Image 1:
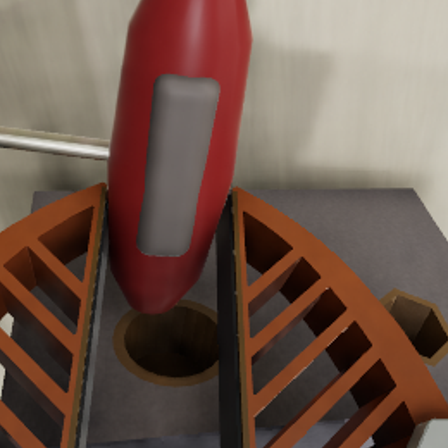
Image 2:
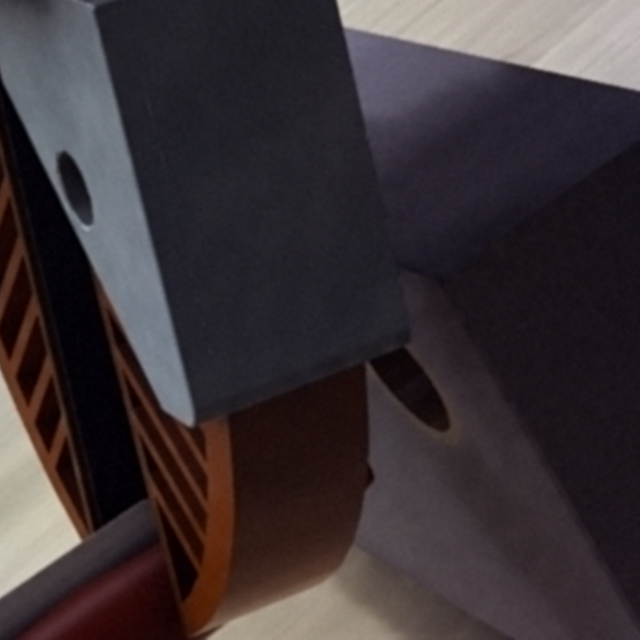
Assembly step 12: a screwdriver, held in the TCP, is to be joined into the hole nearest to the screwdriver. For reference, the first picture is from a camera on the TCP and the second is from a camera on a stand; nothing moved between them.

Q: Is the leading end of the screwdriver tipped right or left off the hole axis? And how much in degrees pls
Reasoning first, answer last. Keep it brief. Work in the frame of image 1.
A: Leading end at [151, 300]
50 mm back along its center line: [176, 134]
If it were straight, that would be at [171, 132]
The difference has a component of 5.2 px right
At about 5.31 px/mm, that's 5.2 / 5.31 = 1.0 mm
Its back end leans asin(1.0 / 50) = 1° that way, so its leading end points left
Answer: left, 1 degree
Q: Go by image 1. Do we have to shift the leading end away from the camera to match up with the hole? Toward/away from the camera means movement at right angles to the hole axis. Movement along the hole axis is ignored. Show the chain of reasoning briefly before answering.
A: Image 1: leading end at [151, 300], hole at [174, 339]
Image 2: leading end at [357, 447], hole at [399, 371]
Let g be the gap along the axis, d the offset away from image 1's camera, and s the offset to the right in image 1
s ≈ -6.9 mm
In image 1 it looks 7.5 mm out along the axis: 0.55 g + 0.84 d + 0.04 s = 7.5
In image 2 it looks 10.4 mm out along the axis: 0.97 g + 0.13 d + 0.2 s = 10.4
Solving: g = 12.0 mm, d = 1.4 mm
Answer: no
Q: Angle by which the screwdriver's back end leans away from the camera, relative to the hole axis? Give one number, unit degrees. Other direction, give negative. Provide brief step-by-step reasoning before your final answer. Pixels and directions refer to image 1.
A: Leading end at [151, 300]
50 mm back along its center line: [176, 134]
If it were straight, that would be at [171, 132]
The difference has a component of 0.8 px toward the camera
At about 3.24 px/mm, that's 0.8 / 3.24 = 0.2 mm
Its back end leans asin(0.2 / 50) = 0° that way
Answer: 0
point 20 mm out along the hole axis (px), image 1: [183, 287]
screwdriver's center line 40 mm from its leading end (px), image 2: [110, 616]
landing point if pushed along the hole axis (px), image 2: [428, 397]
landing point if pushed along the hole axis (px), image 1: [147, 330]
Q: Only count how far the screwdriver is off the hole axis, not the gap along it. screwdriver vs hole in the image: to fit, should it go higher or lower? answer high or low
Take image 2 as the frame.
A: high
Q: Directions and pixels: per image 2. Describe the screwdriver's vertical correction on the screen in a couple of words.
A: Move it up
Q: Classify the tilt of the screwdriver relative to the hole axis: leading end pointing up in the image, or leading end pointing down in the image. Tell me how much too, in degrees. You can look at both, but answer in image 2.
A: down, 1 degree
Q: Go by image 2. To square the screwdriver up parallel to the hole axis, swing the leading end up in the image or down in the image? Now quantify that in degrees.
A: up, 1 degree
